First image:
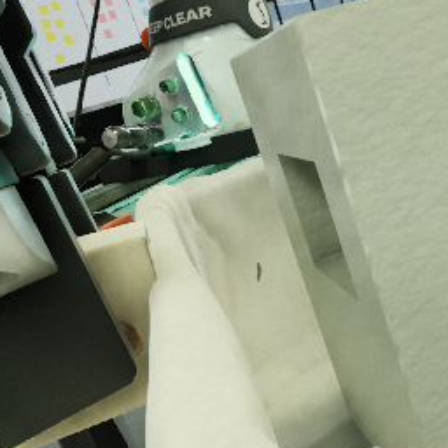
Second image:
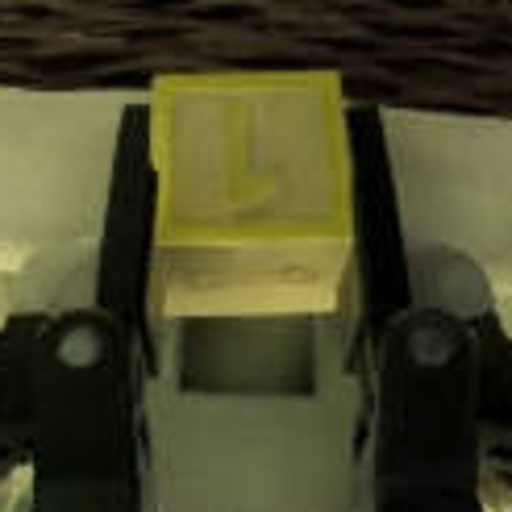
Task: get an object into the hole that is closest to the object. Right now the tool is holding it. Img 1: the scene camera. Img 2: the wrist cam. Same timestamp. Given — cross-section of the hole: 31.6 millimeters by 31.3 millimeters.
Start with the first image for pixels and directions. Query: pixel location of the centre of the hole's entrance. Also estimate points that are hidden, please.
(314, 221)

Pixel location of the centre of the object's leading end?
(163, 295)

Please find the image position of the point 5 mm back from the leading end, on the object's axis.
(137, 303)

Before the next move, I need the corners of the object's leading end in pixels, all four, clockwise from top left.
(143, 218), (178, 341), (188, 389), (144, 234)

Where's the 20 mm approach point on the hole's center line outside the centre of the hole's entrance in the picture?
(230, 255)

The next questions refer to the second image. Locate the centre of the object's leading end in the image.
(246, 238)

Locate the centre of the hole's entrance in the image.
(250, 327)

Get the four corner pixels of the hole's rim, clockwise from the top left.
(182, 260), (321, 265), (324, 397), (170, 391)

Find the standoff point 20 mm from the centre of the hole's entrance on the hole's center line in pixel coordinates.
(253, 286)

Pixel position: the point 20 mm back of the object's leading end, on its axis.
(249, 184)

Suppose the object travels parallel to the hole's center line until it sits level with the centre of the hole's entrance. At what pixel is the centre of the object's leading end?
(241, 319)

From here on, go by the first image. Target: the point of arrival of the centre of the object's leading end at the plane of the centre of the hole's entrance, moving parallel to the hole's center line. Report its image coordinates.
(319, 230)

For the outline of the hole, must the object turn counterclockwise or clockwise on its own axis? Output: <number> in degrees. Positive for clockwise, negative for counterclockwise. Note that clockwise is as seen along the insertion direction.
4

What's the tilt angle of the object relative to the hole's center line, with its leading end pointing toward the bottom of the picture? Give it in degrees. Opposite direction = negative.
5

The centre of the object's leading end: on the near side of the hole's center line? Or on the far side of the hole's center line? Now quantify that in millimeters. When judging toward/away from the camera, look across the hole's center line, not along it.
1.3 mm to the near side

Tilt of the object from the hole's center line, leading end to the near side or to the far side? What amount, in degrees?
2° to the far side

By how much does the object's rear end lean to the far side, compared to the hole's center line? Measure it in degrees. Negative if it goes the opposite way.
-2

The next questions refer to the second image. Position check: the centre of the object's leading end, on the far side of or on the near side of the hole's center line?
Far side
